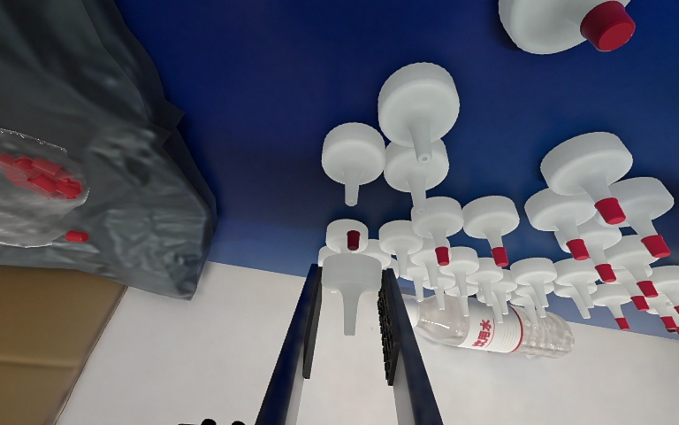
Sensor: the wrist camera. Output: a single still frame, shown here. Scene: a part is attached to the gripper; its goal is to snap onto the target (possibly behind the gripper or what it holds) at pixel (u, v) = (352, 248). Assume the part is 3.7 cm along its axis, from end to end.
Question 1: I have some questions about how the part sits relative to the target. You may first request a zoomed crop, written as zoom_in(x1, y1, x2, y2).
zoom_in(330, 240, 430, 340)
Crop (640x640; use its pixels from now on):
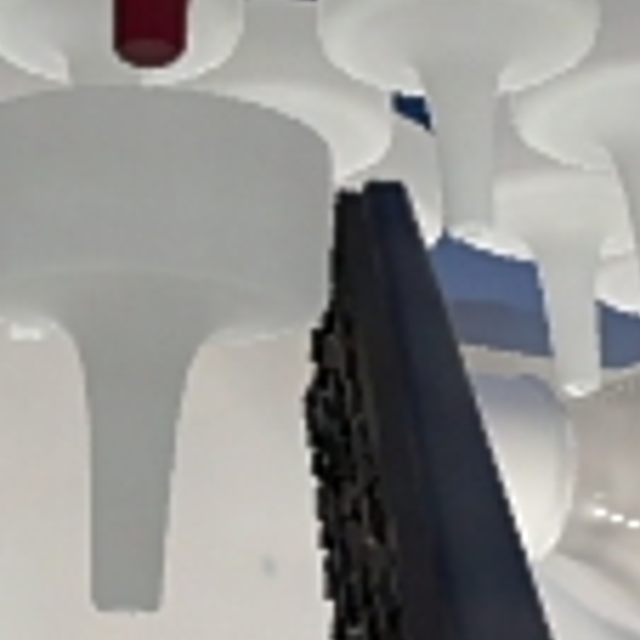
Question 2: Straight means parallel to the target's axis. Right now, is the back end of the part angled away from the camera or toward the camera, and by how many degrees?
Away from the camera, 6 degrees
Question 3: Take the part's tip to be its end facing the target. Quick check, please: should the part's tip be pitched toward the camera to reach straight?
No
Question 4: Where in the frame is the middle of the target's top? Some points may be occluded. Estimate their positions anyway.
x=148, y=54
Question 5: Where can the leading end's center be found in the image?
x=143, y=151
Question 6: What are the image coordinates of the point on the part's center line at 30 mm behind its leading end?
x=129, y=512
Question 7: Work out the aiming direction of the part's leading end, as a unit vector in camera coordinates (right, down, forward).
[0.06, -0.87, 0.48]
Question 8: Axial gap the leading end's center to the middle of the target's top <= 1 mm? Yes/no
No
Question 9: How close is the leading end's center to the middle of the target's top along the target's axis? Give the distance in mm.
9.6 mm
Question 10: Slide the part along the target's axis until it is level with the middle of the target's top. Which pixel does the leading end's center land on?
x=147, y=53
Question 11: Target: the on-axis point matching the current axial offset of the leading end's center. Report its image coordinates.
x=144, y=152
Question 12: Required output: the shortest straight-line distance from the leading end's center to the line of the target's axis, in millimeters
0.2 mm
